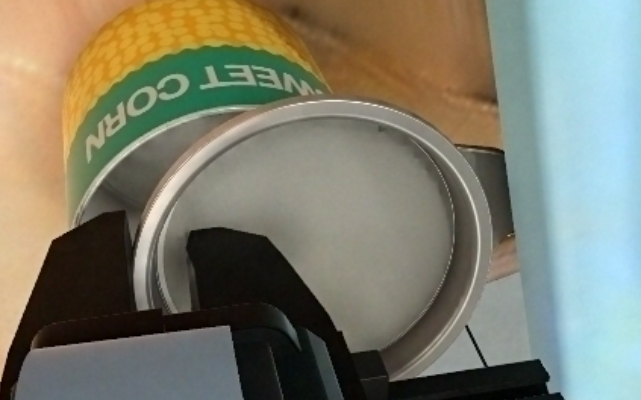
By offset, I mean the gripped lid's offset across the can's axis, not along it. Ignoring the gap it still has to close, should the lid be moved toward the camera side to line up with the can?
No
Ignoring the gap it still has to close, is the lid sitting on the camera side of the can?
Yes
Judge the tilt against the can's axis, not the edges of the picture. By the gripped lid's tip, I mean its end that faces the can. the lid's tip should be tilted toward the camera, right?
yes
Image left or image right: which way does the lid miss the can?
Image right
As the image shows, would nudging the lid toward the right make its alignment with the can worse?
Yes
